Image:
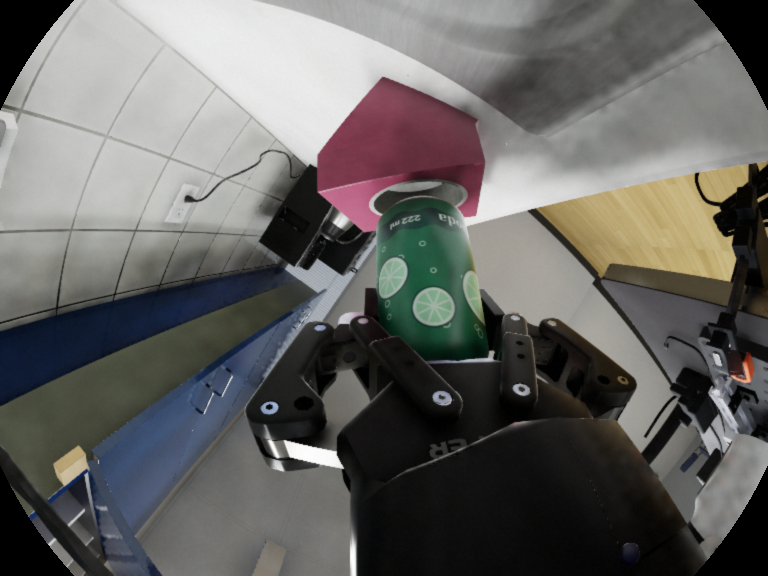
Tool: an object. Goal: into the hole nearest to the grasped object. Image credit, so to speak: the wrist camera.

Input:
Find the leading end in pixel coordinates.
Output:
[420, 221]

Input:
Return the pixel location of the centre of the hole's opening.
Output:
[418, 202]

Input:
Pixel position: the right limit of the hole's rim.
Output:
[463, 197]

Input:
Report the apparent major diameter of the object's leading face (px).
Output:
73 px

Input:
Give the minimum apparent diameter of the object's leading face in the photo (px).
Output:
48 px

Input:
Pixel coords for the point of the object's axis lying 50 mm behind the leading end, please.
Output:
[427, 286]

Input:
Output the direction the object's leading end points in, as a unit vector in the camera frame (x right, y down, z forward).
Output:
[-0.01, -0.88, 0.48]

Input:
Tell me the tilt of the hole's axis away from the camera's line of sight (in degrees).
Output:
68 degrees

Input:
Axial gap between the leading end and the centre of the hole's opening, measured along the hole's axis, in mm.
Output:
14.1 mm

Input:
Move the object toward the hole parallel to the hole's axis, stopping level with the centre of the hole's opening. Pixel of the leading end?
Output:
[417, 201]

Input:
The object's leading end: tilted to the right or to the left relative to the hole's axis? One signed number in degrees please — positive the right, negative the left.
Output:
0

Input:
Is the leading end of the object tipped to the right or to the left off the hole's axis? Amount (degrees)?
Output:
0 degrees

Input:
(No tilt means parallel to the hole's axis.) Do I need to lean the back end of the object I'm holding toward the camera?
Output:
No.

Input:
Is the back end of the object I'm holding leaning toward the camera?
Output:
Yes.

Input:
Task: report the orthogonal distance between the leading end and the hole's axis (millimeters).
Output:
0.9 mm
